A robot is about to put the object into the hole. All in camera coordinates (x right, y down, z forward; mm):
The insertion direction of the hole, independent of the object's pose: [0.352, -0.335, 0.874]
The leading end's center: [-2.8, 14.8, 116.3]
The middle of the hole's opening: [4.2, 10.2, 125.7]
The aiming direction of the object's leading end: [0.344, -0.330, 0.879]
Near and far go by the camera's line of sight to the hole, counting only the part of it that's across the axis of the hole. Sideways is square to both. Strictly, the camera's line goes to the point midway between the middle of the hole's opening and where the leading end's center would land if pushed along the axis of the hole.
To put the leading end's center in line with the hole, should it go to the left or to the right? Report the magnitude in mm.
2 mm right

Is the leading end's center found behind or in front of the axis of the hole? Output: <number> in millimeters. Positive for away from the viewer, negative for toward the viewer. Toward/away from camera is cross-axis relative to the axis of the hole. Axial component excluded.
2

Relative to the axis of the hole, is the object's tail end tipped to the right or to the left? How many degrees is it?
0 degrees

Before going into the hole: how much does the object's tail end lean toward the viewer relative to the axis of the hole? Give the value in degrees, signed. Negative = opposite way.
1
